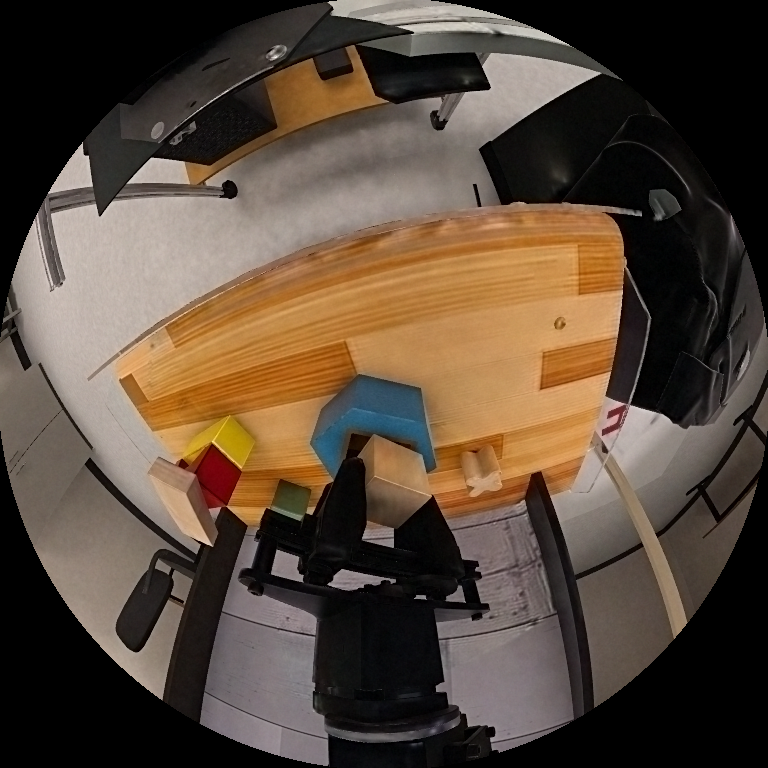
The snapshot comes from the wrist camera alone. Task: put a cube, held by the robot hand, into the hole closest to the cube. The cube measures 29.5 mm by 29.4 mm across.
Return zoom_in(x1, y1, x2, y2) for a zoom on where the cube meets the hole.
zoom_in(320, 390, 470, 540)
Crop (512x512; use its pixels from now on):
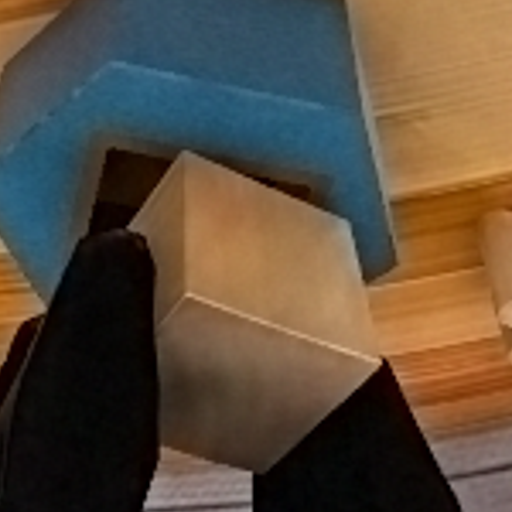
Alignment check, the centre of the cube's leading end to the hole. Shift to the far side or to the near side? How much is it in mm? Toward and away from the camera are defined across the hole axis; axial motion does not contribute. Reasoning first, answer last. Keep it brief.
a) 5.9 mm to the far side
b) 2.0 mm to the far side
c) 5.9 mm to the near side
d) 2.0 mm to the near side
Leading end at (219, 249), hole at (187, 234)
Gap along the axis ≈ 4.6 mm
Pushed straight in, it lands at (219, 227)
Its miss has a component of 8.1 px to the near side
Scale that way ≈ 4.05 px/mm
Offset = 8.1 / 4.05 = 2.0 mm
=> b
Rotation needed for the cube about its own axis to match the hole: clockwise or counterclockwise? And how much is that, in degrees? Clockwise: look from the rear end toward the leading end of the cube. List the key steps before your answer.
Across its leading end, its midline runs from (135, 214) to (297, 280)
Matched to the hole, that would run from (125, 233) to (308, 262)
So it's rolled about 17° clockwise
=> Counterclockwise, 17°
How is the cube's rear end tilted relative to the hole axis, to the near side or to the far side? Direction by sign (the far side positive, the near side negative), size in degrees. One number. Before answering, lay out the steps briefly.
If it were straight, the cube would be seen about 50° from end-on
It's seen about 43° from end-on
Its rear end leans 50 - 43 = 7° to the near side, so its leading end points to the far side
=> -7
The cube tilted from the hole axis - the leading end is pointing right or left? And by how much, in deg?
Left, 3°
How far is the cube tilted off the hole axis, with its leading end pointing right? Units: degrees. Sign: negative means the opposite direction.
-3
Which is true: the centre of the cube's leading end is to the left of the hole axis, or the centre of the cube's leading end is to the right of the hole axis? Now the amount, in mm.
Right, 5.0 mm
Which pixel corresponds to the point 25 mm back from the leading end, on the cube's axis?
(226, 371)
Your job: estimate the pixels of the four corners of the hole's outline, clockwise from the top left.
(108, 146), (312, 186), (255, 305), (77, 273)
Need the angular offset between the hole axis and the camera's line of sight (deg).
49°
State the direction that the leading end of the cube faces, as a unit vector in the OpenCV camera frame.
[-0.04, -0.43, 0.90]
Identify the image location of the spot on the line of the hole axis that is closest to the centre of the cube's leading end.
(186, 255)
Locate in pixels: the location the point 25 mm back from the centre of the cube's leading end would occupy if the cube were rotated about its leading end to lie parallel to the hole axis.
(214, 385)
